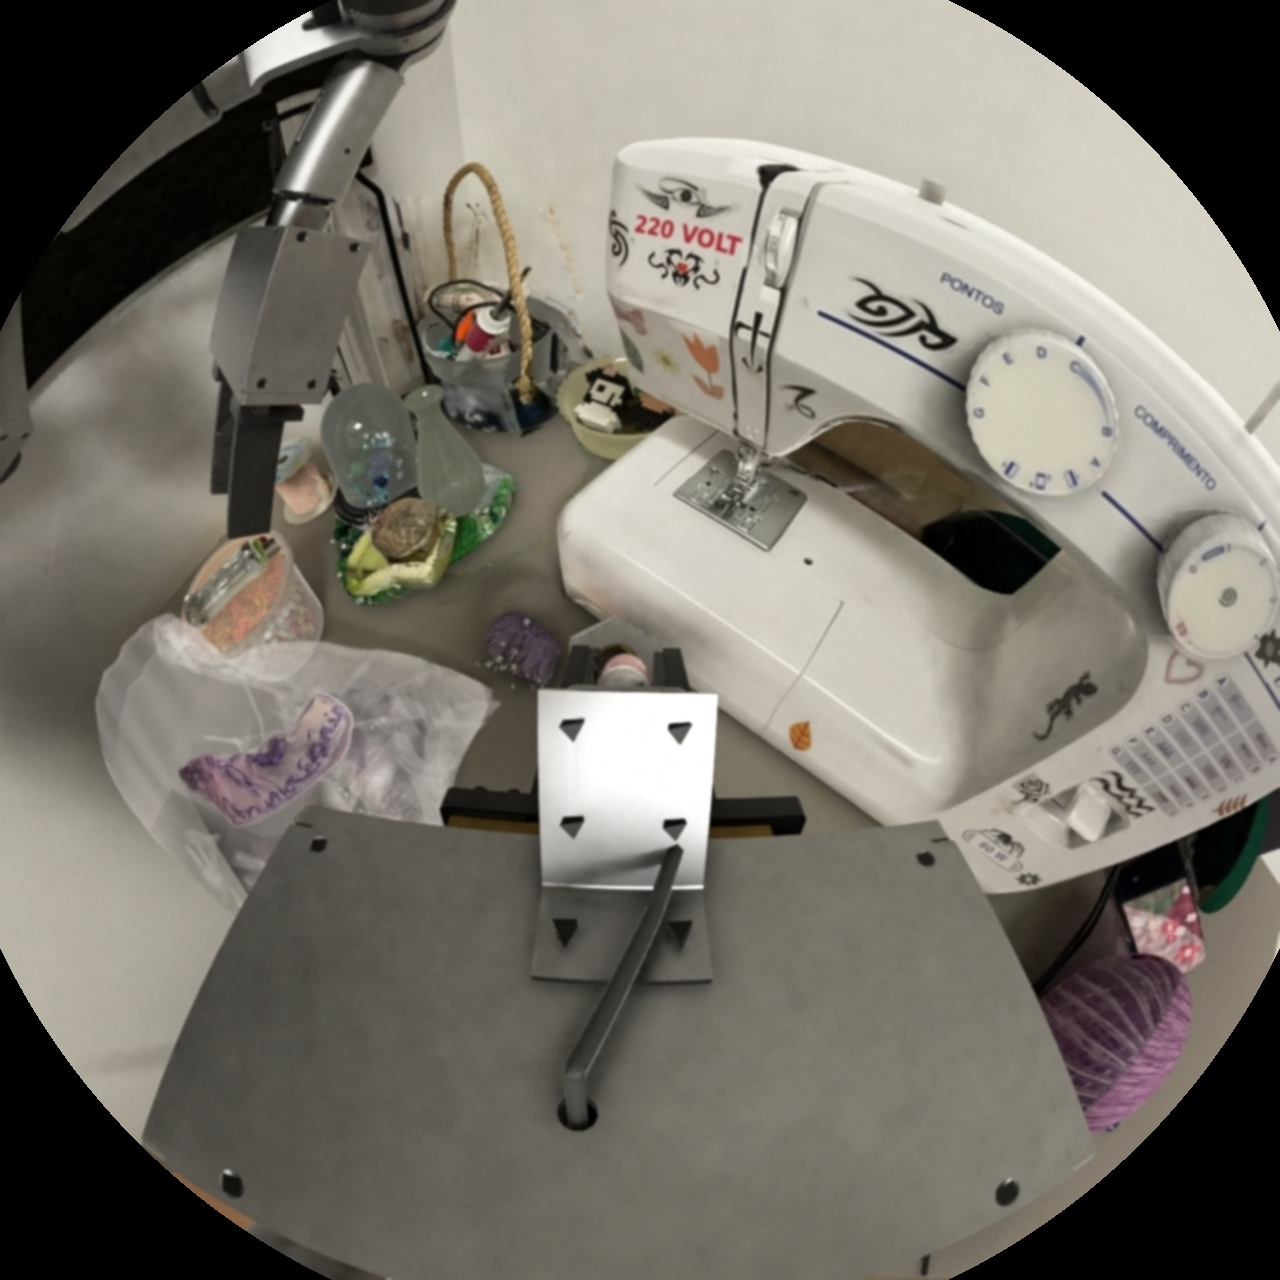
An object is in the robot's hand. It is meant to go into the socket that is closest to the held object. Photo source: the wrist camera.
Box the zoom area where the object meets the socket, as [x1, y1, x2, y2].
[560, 620, 660, 720]
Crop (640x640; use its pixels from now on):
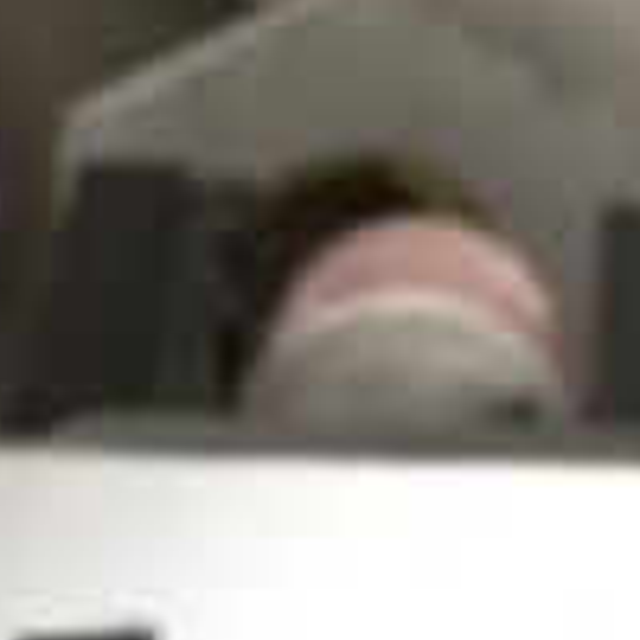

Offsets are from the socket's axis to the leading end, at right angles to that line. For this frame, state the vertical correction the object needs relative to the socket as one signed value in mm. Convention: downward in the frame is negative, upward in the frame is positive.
+1.5 mm

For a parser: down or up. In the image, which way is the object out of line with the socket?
down

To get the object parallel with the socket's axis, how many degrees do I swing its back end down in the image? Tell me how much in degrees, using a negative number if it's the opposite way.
0

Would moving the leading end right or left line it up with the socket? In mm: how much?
left, 0.1 mm

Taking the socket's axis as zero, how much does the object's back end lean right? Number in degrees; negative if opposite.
-8
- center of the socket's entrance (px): (359, 310)
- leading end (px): (412, 366)
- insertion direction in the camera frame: [-0.18, -0.03, 0.98]

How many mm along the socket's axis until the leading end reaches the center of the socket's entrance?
Hard to tell from nearly end-on: about 25 to 51 mm. A side view would settle it.
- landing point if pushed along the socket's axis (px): (360, 329)
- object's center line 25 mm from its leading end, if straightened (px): (468, 408)
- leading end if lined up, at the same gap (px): (410, 345)
